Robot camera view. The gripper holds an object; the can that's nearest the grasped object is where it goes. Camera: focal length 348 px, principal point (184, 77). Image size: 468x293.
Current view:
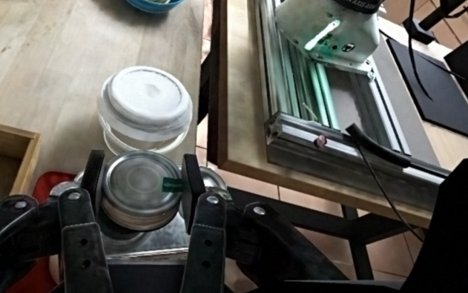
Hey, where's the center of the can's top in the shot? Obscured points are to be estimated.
(125, 202)
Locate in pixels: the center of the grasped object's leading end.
(140, 195)
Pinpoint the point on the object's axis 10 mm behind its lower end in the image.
(142, 182)
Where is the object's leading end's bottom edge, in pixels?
(138, 232)
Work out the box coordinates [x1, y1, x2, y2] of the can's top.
[95, 173, 154, 234]
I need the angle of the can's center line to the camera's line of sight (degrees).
24°
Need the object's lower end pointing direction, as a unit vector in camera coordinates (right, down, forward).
[-0.19, 0.84, 0.50]
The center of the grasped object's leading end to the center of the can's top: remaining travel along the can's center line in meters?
0.0408 m
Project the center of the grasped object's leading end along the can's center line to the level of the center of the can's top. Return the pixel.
(120, 219)
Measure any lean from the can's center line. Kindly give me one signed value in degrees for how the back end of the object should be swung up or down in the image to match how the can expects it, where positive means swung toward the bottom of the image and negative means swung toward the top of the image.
+19°
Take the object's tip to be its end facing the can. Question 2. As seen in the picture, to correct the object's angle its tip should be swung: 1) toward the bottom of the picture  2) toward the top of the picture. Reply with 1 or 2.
2
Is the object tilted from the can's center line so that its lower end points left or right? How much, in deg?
right, 11°
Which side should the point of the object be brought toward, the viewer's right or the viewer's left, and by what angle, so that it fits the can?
The viewer's left, 11°
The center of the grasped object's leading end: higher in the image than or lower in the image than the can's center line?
lower
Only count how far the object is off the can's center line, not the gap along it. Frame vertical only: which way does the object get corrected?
Toward the top
